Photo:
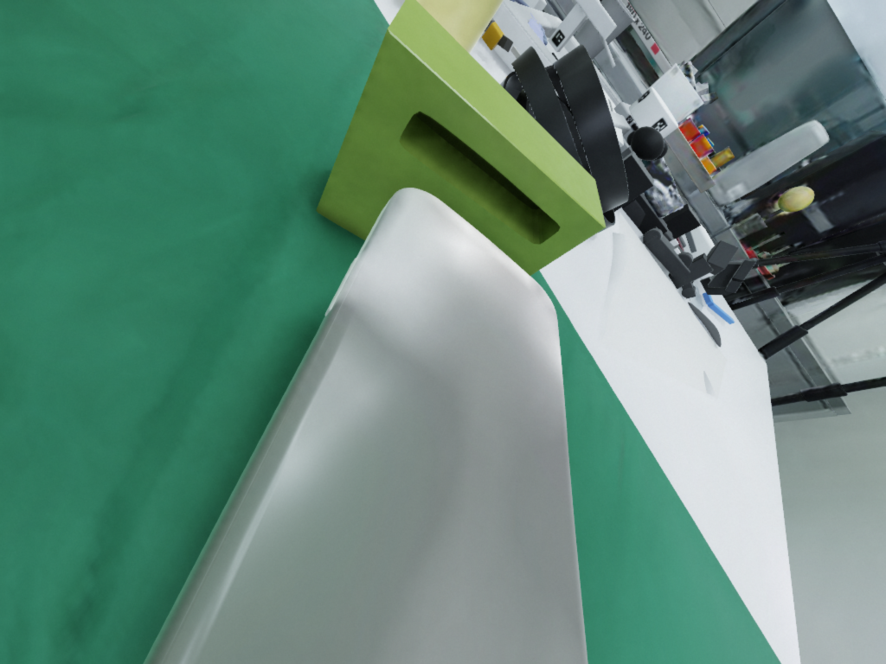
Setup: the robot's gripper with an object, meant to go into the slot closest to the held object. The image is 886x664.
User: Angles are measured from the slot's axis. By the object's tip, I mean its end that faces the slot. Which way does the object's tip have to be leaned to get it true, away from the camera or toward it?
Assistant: Toward
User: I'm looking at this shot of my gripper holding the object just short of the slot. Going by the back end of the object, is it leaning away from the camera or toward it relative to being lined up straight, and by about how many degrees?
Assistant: Toward the camera, 7°
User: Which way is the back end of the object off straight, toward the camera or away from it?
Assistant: Toward the camera, by 7°.
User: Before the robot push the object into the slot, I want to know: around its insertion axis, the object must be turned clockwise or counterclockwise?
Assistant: Counterclockwise
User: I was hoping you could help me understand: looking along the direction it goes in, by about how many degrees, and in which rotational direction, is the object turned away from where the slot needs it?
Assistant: 2° clockwise
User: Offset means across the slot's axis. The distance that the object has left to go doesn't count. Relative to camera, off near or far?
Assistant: Far
